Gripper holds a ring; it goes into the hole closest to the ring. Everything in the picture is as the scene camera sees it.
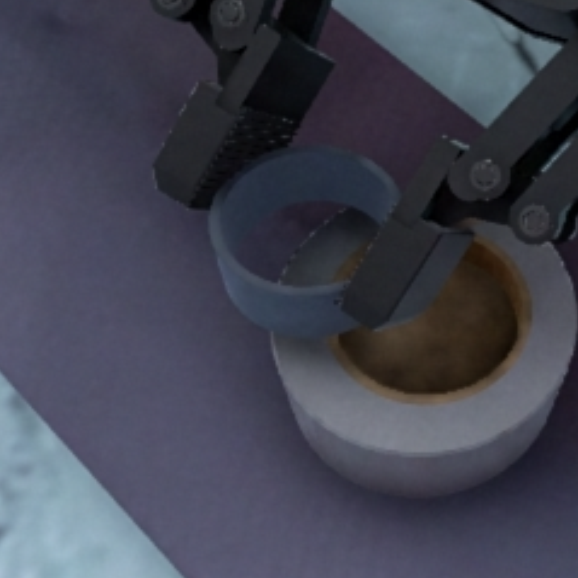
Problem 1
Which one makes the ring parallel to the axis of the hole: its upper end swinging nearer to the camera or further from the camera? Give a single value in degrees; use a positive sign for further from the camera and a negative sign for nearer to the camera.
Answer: -1

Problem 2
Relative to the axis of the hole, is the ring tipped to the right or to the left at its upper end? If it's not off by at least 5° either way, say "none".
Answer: none

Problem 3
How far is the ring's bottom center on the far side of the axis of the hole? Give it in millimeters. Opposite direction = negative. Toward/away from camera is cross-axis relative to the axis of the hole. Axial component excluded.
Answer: 10.1
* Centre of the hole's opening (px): (431, 308)
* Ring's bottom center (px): (316, 261)
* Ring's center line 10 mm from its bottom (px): (312, 230)
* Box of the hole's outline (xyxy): [334, 231, 522, 395]
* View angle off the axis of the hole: 27°
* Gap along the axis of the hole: 3.1 mm
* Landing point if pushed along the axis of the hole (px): (318, 270)
